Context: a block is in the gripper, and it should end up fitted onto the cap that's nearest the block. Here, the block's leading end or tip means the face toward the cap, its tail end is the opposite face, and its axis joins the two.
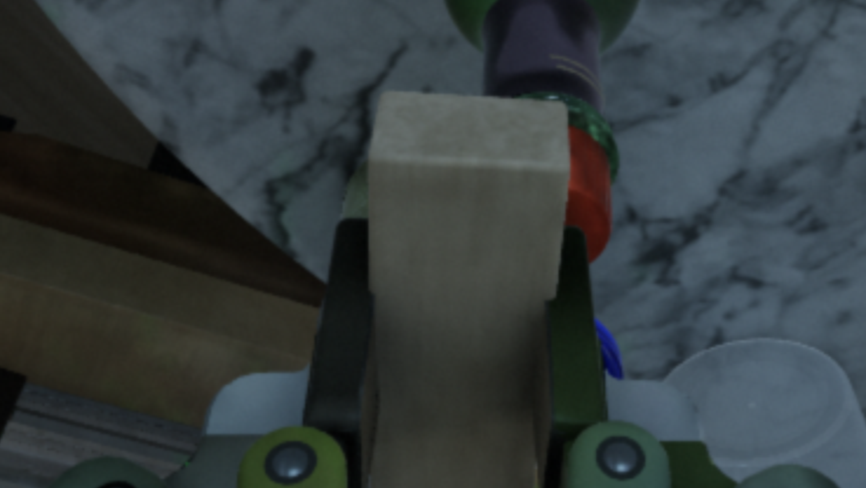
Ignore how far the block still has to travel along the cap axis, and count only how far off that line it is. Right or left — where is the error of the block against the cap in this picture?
Left

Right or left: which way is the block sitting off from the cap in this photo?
left

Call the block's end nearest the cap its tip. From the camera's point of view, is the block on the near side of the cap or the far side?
The near side.

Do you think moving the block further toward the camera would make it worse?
Yes

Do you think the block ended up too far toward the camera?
Yes

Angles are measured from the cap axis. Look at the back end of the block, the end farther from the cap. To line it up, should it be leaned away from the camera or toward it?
Away

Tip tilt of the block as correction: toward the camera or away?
As correction, the tip should be tilted 3° toward the camera.
